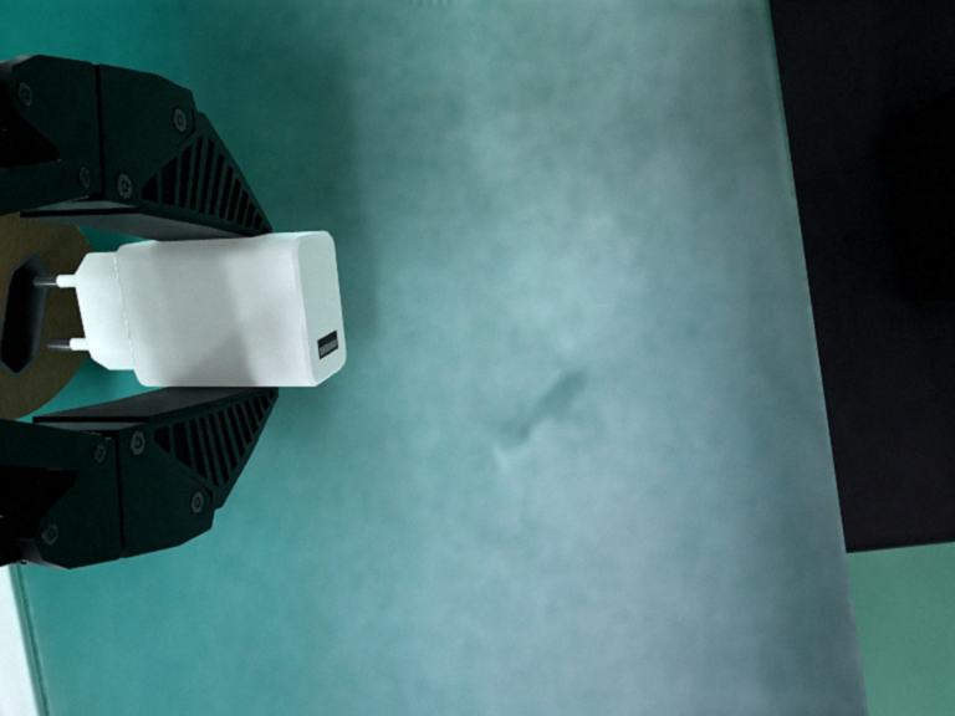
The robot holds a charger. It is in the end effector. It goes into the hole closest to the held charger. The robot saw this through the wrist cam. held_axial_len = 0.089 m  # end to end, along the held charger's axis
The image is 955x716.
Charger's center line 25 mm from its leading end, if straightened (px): (116, 332)

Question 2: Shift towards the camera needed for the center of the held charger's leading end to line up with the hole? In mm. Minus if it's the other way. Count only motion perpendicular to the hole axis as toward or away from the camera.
0
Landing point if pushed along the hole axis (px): (25, 309)
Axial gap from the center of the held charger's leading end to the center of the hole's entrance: 5 mm
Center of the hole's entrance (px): (24, 316)

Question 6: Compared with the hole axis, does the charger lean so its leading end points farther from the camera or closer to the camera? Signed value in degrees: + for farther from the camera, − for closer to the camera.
5
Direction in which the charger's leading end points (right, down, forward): [-0.98, 0.01, 0.22]
